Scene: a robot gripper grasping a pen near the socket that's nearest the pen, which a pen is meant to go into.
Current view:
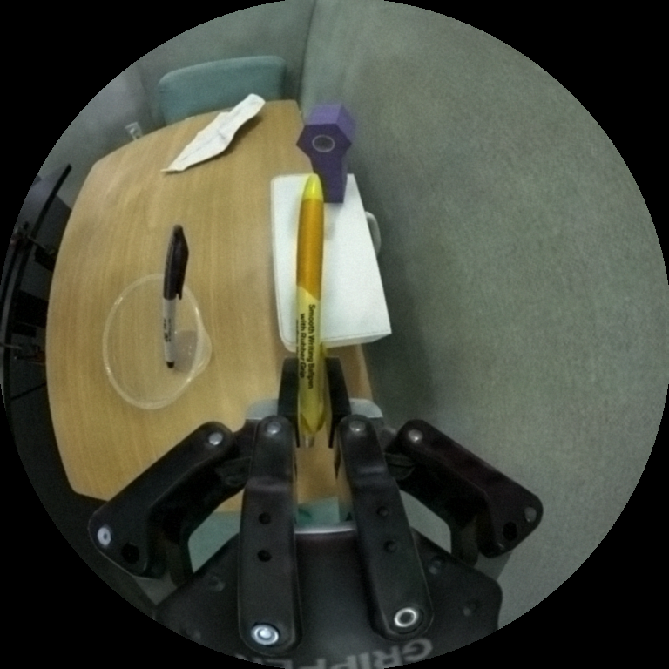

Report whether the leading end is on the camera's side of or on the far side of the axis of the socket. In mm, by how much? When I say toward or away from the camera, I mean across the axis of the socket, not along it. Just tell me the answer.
0.4 mm to the camera's side
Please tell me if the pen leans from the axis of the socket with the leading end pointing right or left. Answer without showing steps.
Left
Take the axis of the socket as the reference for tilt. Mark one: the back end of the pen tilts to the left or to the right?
right
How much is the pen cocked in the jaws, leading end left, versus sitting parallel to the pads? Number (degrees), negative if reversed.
1
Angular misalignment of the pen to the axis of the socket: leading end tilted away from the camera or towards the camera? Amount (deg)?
17 deg towards
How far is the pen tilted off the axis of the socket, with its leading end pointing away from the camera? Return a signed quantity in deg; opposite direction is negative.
-17
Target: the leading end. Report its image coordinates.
(313,175)
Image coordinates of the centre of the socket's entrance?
(323,143)
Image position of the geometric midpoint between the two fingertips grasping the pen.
(311,372)
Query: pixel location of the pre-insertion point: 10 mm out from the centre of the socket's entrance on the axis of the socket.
(320,152)
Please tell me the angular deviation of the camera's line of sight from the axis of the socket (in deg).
34
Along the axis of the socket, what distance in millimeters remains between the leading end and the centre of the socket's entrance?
31.6 mm
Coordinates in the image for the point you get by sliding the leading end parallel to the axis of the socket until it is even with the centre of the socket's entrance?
(323,143)
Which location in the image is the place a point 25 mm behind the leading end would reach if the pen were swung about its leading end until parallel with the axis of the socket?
(303,211)
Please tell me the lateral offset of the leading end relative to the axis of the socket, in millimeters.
0.4
